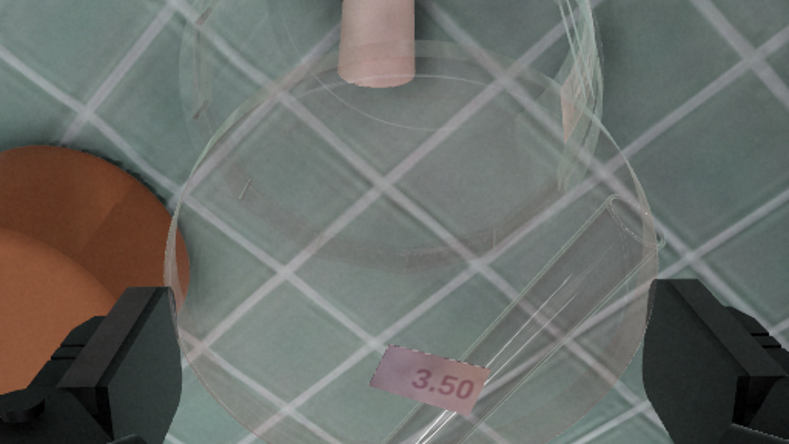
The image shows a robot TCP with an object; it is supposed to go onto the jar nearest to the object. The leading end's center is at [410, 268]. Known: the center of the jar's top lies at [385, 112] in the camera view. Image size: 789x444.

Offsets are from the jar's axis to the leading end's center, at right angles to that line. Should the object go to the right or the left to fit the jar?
It should go to the left.
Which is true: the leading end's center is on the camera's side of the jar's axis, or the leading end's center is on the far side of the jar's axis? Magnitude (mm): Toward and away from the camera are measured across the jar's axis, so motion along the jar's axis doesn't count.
far side, 18.6 mm
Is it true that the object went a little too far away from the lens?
Yes
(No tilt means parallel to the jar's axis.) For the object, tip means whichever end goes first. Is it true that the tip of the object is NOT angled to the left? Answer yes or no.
no
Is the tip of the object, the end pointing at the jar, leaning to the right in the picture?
No
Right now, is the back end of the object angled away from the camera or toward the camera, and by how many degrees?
Toward the camera, 7 degrees
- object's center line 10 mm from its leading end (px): [412, 299]
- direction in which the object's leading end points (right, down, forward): [-0.02, -0.47, 0.88]
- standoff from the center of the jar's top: 20.2 mm
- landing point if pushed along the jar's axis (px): [421, 207]
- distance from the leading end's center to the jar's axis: 21.6 mm
